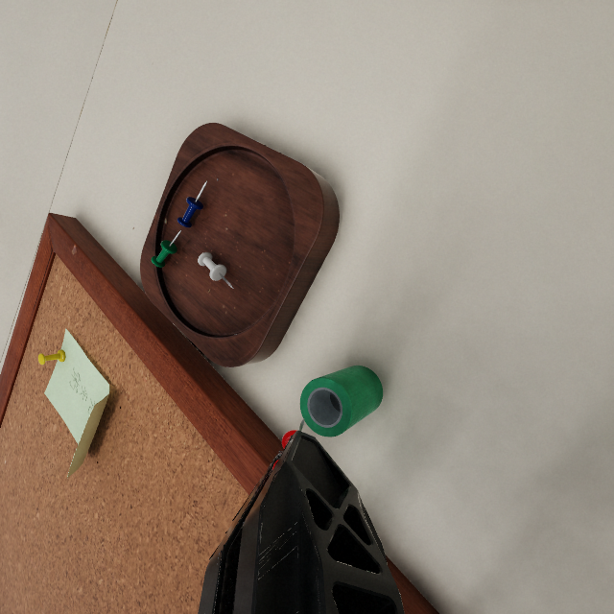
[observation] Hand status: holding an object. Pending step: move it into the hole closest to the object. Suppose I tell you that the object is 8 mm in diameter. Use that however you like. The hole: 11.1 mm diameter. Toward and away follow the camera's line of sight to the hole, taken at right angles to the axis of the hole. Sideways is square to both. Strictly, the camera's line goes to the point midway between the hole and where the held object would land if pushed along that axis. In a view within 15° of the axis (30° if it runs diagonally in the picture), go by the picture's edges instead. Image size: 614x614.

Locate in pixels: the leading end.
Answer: [304, 418]
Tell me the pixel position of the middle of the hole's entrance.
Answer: [324, 407]
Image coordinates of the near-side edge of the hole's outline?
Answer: [338, 400]
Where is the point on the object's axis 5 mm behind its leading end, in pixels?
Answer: [300, 427]
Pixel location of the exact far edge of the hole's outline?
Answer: [311, 414]
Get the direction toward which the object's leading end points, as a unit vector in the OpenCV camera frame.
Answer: [0.19, -0.29, 0.94]
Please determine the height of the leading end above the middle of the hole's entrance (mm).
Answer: 4.0 mm
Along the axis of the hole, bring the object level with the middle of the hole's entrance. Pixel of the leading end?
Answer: [310, 414]
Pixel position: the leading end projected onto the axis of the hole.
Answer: [318, 410]
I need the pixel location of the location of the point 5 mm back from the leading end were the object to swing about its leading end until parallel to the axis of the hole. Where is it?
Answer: [295, 422]
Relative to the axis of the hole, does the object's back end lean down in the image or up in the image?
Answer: down
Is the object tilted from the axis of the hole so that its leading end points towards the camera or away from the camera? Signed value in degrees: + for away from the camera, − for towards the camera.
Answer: 8
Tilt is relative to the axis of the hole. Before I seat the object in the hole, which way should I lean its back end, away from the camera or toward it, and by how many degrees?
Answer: Away from the camera, by 8 degrees.
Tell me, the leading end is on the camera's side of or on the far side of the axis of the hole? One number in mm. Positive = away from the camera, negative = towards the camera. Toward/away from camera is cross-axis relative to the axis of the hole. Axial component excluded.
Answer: 5.9
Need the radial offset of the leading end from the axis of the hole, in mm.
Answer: 5.9 mm
